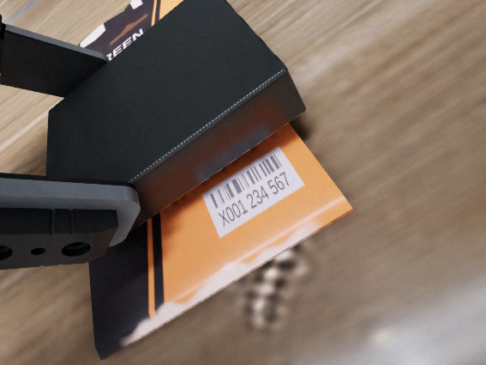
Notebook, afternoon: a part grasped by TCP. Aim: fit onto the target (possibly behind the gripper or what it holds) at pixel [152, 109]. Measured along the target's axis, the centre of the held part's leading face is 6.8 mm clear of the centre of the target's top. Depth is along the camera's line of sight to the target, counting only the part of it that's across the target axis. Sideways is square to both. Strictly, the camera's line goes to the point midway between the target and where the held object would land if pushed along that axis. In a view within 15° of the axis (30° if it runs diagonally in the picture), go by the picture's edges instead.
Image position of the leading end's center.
(169, 124)
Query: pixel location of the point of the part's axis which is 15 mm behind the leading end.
(143, 101)
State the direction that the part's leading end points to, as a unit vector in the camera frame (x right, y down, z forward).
[0.46, 0.45, 0.77]
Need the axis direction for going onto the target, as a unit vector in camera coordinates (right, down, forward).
[0.44, 0.45, 0.78]
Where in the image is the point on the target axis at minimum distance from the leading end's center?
(142, 100)
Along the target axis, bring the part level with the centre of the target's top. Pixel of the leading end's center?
(179, 133)
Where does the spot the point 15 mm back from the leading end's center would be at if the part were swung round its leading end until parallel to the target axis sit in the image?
(143, 101)
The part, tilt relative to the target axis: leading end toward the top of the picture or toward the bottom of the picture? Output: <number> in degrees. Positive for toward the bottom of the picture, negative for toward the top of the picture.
-1
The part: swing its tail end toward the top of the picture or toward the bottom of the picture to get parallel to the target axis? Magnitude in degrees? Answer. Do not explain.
Up, 1°
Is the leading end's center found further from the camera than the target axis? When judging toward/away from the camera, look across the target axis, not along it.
No
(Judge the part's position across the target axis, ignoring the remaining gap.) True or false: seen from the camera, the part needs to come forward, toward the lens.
False
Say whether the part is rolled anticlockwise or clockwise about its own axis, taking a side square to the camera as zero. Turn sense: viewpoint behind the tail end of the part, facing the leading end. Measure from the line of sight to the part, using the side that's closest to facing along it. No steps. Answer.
Clockwise
